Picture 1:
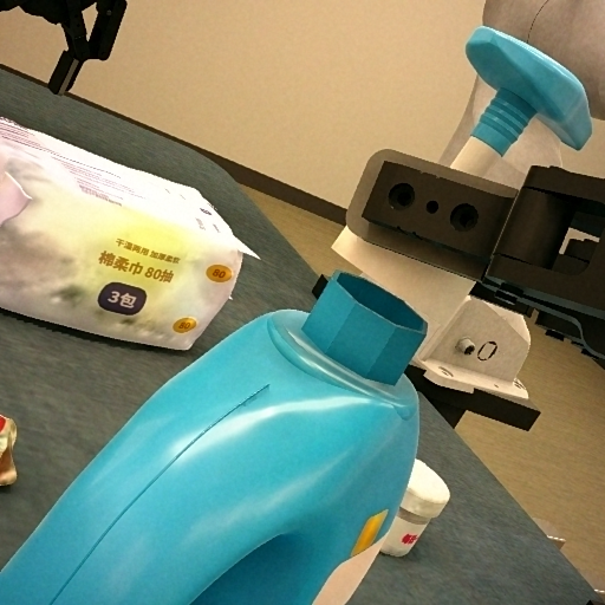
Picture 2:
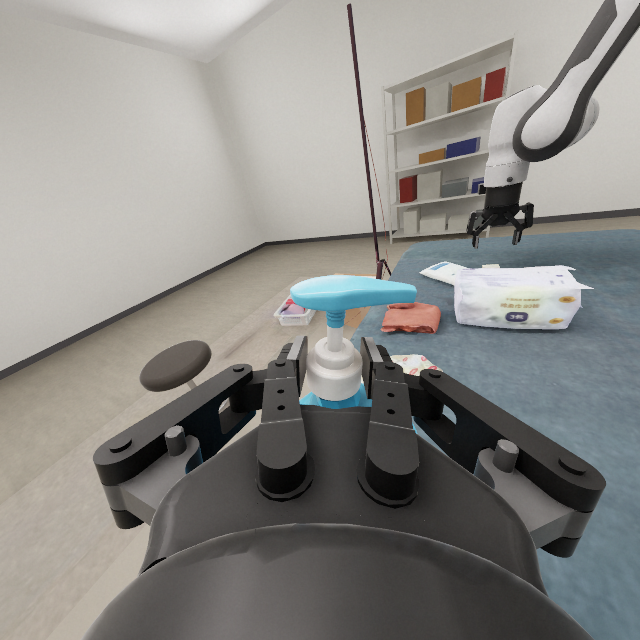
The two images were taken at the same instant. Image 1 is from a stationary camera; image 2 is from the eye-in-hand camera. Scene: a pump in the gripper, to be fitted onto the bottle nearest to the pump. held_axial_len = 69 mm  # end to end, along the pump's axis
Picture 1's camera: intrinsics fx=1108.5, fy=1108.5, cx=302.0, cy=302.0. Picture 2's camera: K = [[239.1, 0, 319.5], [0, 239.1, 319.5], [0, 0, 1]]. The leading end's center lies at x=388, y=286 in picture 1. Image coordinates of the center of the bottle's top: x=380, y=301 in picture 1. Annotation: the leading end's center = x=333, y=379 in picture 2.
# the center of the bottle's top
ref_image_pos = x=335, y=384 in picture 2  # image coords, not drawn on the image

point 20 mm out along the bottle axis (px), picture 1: x=420, y=235
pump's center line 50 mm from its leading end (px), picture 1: x=502, y=123
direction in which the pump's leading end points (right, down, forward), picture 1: [-0.57, 0.82, 0.09]
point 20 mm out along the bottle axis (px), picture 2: x=329, y=361
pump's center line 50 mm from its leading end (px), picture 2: x=335, y=313
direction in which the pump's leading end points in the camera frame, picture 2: [0.01, 0.86, 0.51]
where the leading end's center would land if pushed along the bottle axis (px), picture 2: x=334, y=383
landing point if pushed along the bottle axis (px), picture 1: x=379, y=300
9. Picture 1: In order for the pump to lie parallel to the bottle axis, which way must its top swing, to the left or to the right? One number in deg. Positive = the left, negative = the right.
+3.6
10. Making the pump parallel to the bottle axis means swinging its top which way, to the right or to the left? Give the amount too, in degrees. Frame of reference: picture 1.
left, 3.6°
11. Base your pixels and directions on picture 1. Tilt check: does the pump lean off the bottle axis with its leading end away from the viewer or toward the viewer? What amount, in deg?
toward, 11.0°
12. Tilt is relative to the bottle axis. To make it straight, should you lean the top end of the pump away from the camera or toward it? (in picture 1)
toward
